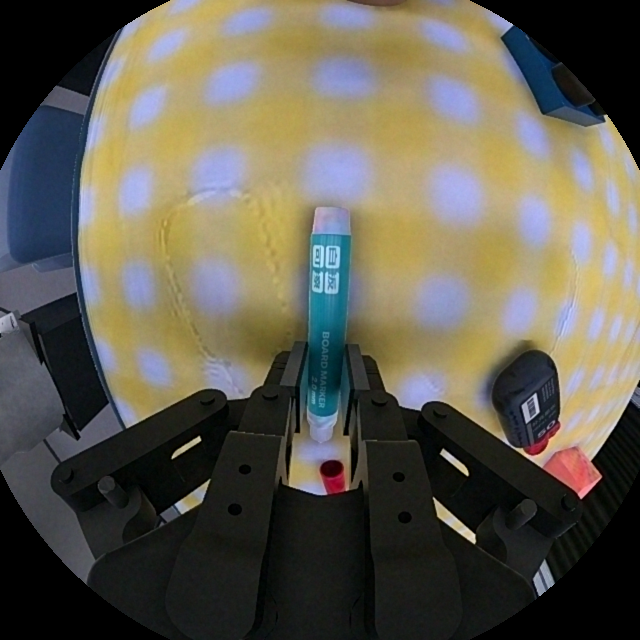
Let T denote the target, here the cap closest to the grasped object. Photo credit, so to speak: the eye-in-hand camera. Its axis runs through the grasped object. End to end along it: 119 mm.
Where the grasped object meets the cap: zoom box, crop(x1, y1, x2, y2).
crop(250, 370, 410, 530)
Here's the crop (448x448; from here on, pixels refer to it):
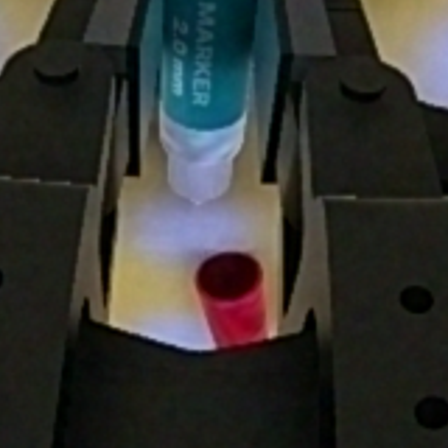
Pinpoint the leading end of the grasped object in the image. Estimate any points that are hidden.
(197, 201)
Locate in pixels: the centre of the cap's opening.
(228, 275)
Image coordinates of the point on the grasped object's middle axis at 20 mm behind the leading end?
(201, 132)
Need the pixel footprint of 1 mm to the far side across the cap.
3.2
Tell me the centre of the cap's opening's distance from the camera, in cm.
17.1 cm
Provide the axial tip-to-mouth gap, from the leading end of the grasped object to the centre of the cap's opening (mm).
31.6
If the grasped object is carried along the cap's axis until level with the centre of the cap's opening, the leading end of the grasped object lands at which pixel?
(217, 285)
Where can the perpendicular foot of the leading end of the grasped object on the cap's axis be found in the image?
(209, 191)
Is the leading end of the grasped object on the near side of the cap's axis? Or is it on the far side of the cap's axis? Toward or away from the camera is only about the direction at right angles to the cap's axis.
Near side
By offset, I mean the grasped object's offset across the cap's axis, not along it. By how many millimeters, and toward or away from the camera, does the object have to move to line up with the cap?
2.2 mm away from the camera.
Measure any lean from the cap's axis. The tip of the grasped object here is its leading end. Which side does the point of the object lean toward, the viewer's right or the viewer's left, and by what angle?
The viewer's left, 10.5°
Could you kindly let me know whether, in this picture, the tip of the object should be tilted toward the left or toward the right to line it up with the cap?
The tip should be tilted toward the right.
